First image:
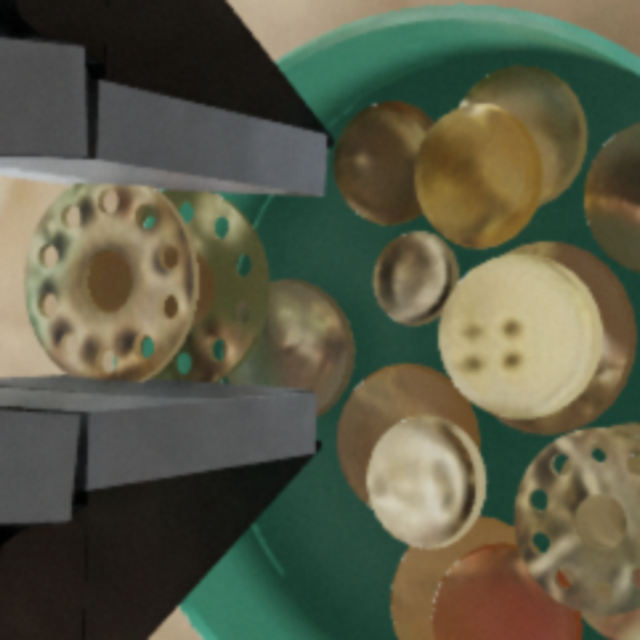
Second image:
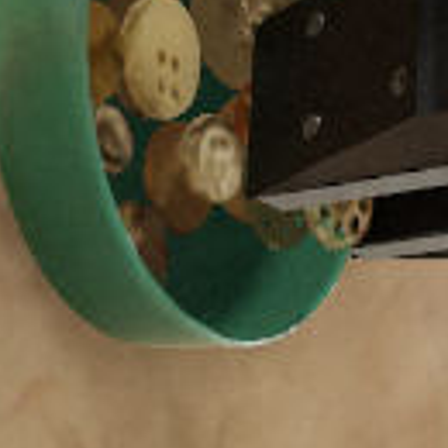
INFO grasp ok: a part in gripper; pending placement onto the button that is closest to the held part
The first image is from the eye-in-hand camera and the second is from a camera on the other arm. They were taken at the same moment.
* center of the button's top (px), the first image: (282, 352)
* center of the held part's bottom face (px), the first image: (188, 288)
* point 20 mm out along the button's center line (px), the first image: (180, 354)
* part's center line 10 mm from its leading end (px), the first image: (117, 285)
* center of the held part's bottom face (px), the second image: (279, 180)
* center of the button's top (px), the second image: (139, 257)
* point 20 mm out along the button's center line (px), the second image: (244, 249)
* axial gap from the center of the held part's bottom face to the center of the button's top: 30.0 mm
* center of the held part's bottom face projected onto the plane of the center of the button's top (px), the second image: (117, 196)
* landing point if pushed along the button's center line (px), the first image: (342, 294)

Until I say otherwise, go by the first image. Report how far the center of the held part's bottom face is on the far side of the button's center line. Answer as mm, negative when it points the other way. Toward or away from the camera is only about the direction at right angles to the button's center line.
-8.0

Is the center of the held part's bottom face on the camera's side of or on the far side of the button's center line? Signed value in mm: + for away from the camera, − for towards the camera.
-8.0

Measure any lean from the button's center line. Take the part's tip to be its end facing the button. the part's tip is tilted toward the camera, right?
yes
